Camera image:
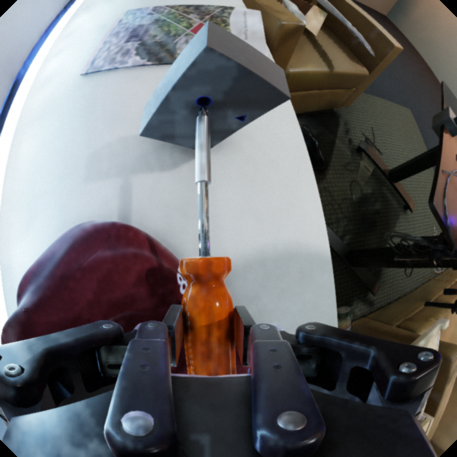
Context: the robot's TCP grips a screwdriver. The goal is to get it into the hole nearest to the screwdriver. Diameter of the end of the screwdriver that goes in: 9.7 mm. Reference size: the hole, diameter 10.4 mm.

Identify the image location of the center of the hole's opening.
[204, 101]

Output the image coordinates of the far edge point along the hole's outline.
[203, 106]

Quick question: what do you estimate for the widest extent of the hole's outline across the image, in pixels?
15 px

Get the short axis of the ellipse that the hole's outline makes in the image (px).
9 px

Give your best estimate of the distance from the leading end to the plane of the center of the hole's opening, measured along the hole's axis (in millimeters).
2 mm

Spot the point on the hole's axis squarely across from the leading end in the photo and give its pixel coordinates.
[204, 103]

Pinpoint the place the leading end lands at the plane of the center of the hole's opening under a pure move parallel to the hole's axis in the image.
[203, 103]

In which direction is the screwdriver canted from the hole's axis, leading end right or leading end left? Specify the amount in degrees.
Left, 0.7 degrees

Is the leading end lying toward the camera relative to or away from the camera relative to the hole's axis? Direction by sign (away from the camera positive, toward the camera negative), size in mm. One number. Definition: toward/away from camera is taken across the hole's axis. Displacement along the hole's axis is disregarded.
2

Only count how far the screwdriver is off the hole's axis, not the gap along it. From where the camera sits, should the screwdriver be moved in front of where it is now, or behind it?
in front

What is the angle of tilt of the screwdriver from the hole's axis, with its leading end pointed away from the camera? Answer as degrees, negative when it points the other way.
-0.6
